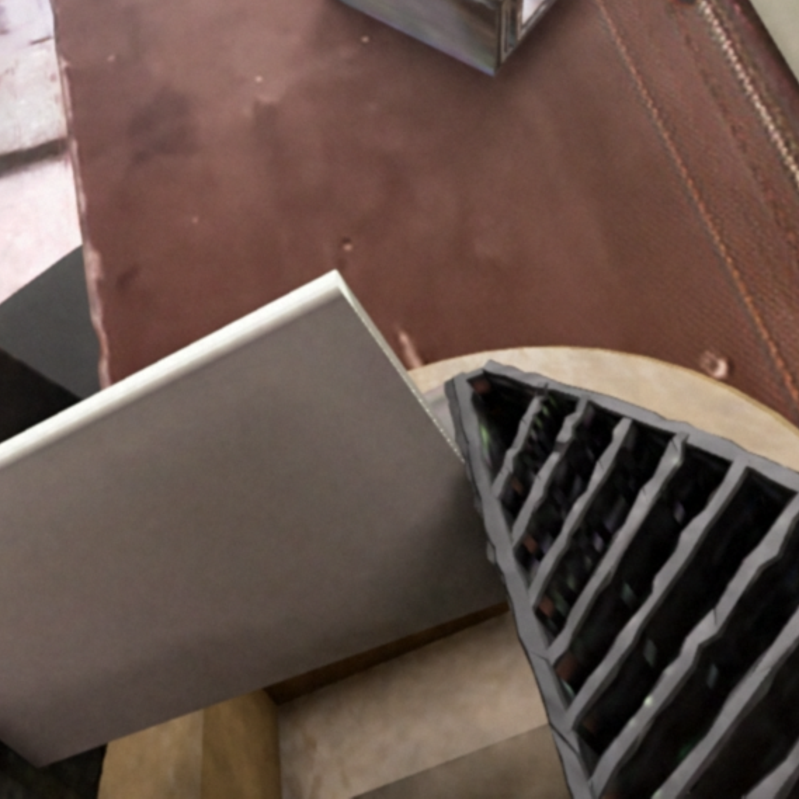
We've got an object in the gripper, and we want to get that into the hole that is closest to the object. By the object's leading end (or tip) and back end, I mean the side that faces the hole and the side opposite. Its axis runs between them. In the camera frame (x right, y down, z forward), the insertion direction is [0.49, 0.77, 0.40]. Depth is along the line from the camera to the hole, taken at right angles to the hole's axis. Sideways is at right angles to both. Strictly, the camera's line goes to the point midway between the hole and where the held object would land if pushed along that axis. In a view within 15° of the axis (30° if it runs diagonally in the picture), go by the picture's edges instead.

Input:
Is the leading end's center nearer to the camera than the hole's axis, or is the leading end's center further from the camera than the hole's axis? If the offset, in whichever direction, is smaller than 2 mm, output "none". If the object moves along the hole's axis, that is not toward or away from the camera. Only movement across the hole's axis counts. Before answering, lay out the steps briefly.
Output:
Leading end at [272, 565], hole at [410, 639]
Gap along the axis ≈ 22.9 mm
Pushed straight in, it lands at [365, 683]
Its miss has a component of 2.6 px nearer to the camera
Scale that way ≈ 6.77 px/mm
Offset = 2.6 / 6.77 = 0.4 mm
Answer: none
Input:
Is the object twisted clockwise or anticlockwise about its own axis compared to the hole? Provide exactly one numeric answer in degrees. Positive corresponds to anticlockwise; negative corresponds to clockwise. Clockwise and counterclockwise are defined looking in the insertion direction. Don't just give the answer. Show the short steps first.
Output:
Across its leading end, its midline runs from [72, 646] to [513, 466]
Matched to the hole, that would run from [67, 668] to [506, 446]
So it's rolled about 6° clockwise
Answer: -6
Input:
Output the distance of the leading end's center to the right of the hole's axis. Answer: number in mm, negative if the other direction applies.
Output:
-7.5
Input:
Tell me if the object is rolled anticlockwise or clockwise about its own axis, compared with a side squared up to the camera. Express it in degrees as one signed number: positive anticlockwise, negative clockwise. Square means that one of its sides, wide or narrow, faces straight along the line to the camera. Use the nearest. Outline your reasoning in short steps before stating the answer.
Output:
Across its leading end, its midline runs from [72, 646] to [513, 466]
Square to the camera, that would run from [70, 772] to [446, 385]
So it's rolled about 34° clockwise
Answer: -34
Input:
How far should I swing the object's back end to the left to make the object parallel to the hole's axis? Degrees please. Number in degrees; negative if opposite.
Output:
-3
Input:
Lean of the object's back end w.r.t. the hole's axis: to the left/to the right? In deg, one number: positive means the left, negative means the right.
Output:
3
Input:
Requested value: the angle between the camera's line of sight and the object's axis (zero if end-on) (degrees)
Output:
51
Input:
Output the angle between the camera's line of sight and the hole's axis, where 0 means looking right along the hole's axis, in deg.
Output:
41
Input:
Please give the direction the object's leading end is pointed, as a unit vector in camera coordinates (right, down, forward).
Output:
[0.54, 0.74, 0.40]
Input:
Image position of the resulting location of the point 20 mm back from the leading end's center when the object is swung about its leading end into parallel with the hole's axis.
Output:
[174, 441]
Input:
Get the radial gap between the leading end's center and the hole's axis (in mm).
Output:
7.6
